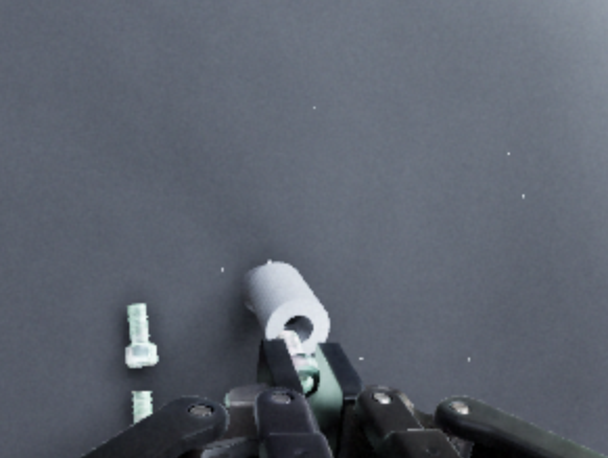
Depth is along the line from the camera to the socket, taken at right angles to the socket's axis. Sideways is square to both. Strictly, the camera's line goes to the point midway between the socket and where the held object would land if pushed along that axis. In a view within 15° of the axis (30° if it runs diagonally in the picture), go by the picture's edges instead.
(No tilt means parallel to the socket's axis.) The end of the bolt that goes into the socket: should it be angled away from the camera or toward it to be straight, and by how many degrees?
Away from the camera, 4°

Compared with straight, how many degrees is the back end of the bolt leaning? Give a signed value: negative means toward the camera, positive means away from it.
+4°

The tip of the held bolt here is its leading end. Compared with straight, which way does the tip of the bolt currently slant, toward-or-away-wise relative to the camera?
Toward the camera

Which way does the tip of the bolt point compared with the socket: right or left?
Right

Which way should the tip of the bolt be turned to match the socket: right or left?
Left

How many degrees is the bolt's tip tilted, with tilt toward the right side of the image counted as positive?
4°

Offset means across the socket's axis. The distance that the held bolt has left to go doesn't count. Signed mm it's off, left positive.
4.9 mm

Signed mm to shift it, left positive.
-4.9 mm
